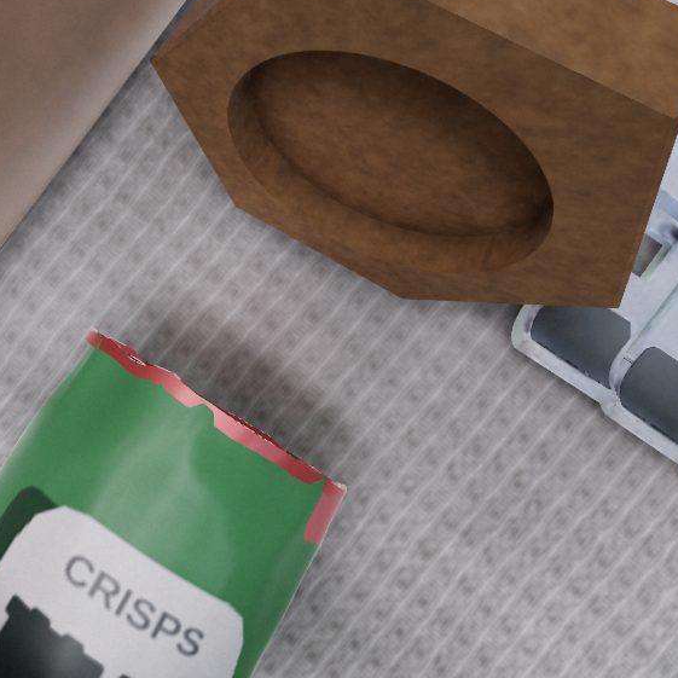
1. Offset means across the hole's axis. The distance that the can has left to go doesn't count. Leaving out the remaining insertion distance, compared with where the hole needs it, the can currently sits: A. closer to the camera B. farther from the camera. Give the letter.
B
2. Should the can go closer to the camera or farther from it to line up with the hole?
Closer
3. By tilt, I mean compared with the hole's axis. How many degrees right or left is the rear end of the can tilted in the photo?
1.6° left.
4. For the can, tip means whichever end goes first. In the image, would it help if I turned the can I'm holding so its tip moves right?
No
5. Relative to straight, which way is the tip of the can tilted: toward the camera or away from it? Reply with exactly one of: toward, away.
toward
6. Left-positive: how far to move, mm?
-6.8 mm
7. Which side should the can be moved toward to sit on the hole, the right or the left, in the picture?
right
